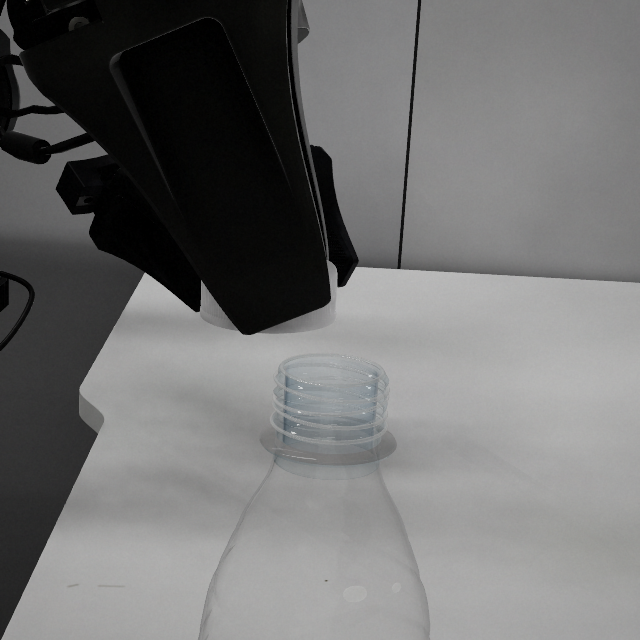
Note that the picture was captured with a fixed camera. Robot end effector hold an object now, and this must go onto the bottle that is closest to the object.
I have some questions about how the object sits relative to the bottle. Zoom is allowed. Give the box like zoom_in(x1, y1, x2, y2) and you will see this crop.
zoom_in(60, 110, 450, 500)
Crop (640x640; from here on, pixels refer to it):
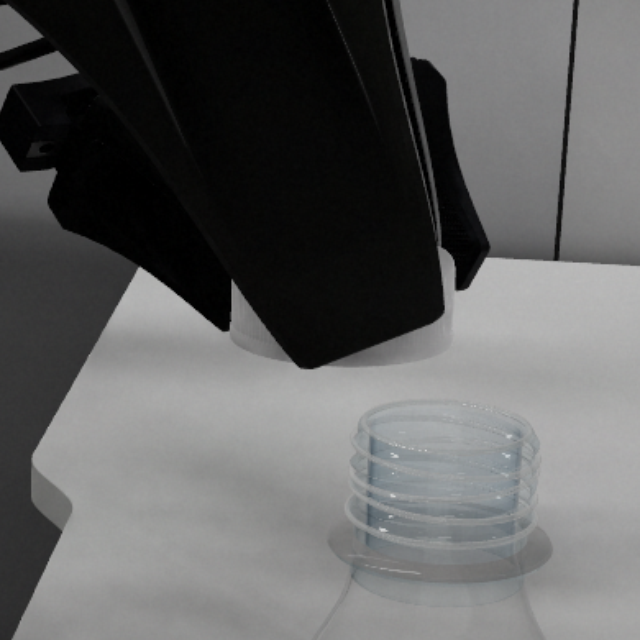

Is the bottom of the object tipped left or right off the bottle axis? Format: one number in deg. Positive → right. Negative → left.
1
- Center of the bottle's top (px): (447, 423)
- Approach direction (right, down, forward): [-0.06, 0.96, 0.26]
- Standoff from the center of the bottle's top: 11.6 mm
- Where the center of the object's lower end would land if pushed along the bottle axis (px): (338, 416)
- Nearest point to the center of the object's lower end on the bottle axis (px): (452, 343)
